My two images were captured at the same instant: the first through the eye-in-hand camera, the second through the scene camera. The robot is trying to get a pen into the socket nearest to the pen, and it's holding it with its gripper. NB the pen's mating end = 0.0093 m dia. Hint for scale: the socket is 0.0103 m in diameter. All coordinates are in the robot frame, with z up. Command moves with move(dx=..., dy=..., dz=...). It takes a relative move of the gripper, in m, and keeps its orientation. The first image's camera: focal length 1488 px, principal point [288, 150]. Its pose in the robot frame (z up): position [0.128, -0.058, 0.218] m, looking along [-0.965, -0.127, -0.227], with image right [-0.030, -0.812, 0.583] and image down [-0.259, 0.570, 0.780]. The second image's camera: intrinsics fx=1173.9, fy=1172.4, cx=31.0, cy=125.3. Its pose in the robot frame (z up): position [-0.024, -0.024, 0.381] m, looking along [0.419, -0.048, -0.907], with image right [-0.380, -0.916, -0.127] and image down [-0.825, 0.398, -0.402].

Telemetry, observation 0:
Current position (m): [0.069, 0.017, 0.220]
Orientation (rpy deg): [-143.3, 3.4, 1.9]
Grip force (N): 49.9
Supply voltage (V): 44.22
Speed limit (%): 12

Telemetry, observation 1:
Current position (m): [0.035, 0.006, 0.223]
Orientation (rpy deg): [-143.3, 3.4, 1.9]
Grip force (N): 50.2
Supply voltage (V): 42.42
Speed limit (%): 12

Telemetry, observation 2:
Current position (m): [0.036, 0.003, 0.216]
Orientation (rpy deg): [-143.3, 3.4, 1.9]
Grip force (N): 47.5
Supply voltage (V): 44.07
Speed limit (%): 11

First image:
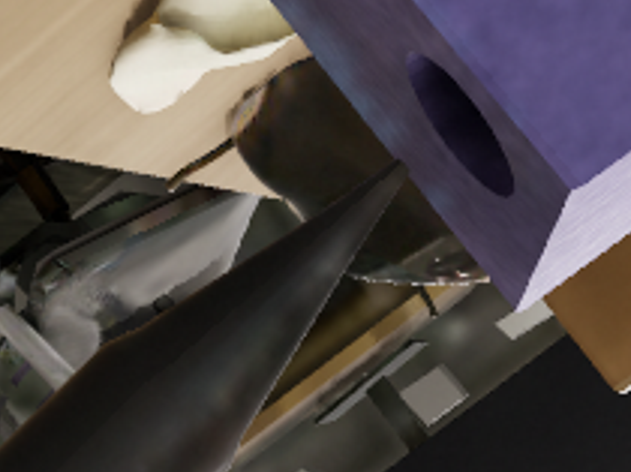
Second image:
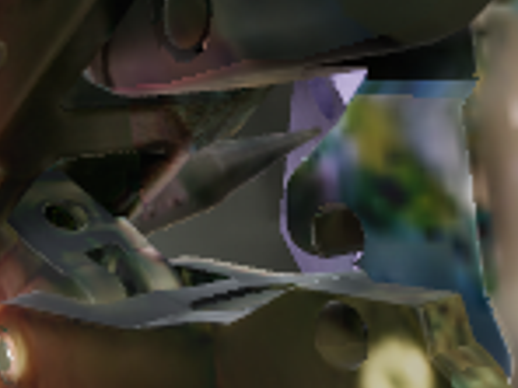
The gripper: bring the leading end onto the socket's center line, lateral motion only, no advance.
move(dx=0.006, dy=0.000, dz=0.001)
